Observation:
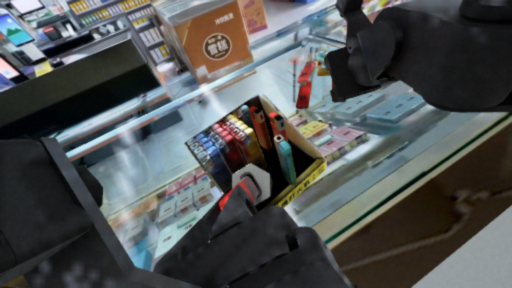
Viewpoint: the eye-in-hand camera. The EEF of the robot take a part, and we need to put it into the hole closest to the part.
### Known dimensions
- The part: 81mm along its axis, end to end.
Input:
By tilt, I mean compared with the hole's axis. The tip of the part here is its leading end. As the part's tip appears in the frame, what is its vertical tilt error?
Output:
Tip tilted up
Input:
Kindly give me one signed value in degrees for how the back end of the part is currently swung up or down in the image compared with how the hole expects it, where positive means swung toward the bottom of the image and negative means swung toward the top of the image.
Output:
+10°
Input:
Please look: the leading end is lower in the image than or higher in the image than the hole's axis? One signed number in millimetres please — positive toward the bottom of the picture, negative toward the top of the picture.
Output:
0.2
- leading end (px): (250, 185)
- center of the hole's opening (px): (251, 185)
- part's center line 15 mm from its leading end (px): (248, 189)
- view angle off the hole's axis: 6 degrees
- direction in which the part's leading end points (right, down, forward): [0.14, -0.04, 0.99]
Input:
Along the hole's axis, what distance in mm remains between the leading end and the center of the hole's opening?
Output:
Hard to tell when looking along the axis: about 0 to 21 mm. A side view would help.
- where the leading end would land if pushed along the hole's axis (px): (251, 185)
